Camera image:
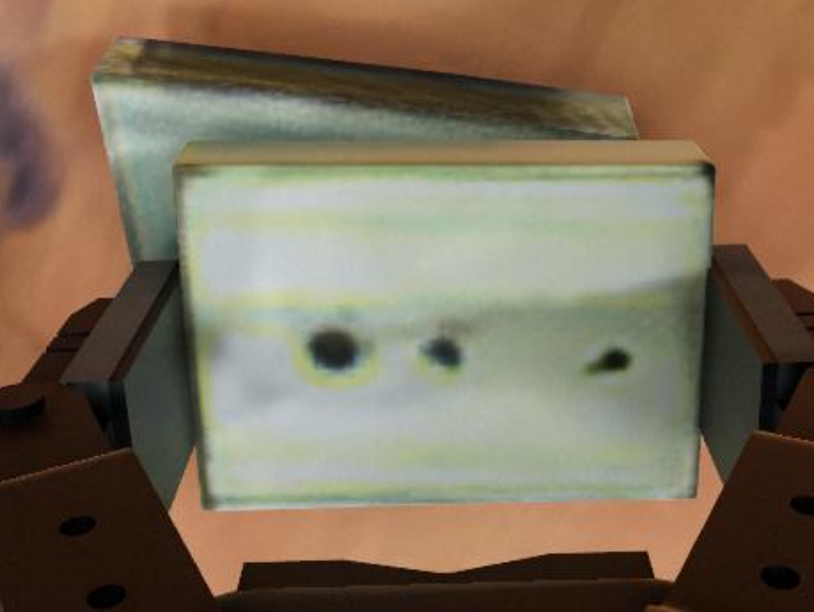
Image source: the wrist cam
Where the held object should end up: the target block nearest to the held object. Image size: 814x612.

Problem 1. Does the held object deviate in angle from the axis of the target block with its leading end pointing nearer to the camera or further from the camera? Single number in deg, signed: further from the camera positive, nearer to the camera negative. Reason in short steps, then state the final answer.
If it were straight, the held object would be seen about 29° from end-on
It's seen about 25° from end-on
Its tail end leans 29 - 25 = 4° nearer to the camera, so its leading end points further from the camera
Answer: 4

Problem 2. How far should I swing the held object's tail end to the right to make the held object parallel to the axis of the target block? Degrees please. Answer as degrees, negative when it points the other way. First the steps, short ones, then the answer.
Leading end at (442,307)
10 mm back along its center line: (442,341)
If it were straight, that would be at (444,346)
The difference has a component of 1.7 px to the left
At about 8.02 px/mm, that's 1.7 / 8.02 = 0.2 mm
Its tail end leans asin(0.2 / 10) = 1° that way, so its leading end points to the right
Answer: 1

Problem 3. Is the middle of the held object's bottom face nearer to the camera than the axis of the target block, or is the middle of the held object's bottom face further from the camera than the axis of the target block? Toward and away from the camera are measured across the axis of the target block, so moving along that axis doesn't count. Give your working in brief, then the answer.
Leading end at (442,307), target block at (383,269)
Gap along the axis ≈ 2.5 mm
Pushed straight on, it lands at (442,298)
Its miss has a component of 29.3 px further from the camera
Scale that way ≈ 6.63 px/mm
Offset = 29.3 / 6.63 = 4.4 mm
Answer: further
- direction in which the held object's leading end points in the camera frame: [-0.01, -0.34, 0.94]
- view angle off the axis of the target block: 27°
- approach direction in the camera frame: [-0.03, -0.41, 0.91]
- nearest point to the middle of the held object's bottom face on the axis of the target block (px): (382,278)
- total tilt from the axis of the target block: 5°
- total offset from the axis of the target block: 9.1 mm
